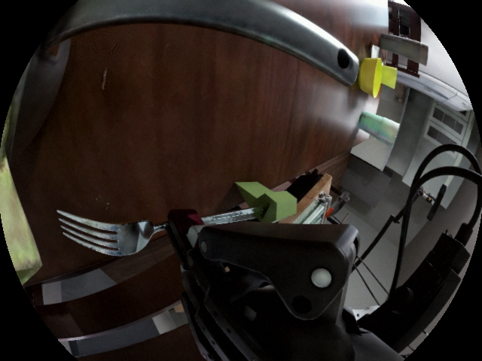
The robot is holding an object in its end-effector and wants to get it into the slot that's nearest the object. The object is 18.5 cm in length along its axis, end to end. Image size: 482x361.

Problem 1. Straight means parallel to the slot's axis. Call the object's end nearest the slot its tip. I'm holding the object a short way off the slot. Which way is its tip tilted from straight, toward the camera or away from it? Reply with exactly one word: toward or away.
away

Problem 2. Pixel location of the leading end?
(262, 210)

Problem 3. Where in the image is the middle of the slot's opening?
(264, 209)

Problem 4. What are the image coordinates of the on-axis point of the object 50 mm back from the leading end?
(231, 216)

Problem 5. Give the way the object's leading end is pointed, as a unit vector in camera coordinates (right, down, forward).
[0.67, 0.02, 0.74]

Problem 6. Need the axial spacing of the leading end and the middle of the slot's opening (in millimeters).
1 mm

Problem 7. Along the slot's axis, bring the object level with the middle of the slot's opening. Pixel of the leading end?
(263, 210)
